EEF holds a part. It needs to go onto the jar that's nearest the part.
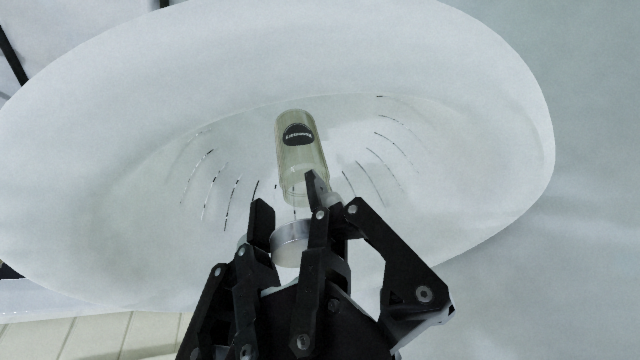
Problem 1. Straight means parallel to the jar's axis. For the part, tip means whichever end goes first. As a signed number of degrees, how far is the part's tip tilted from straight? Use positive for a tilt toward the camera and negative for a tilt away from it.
-4°

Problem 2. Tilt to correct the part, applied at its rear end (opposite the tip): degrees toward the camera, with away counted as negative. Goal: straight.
-4°

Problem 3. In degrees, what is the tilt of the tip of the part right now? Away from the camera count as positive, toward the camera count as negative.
+4°

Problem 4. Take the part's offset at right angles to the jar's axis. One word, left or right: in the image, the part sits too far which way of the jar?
left

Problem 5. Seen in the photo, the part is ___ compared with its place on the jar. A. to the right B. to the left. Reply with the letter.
B

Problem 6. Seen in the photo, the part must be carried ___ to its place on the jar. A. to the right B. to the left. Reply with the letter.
A
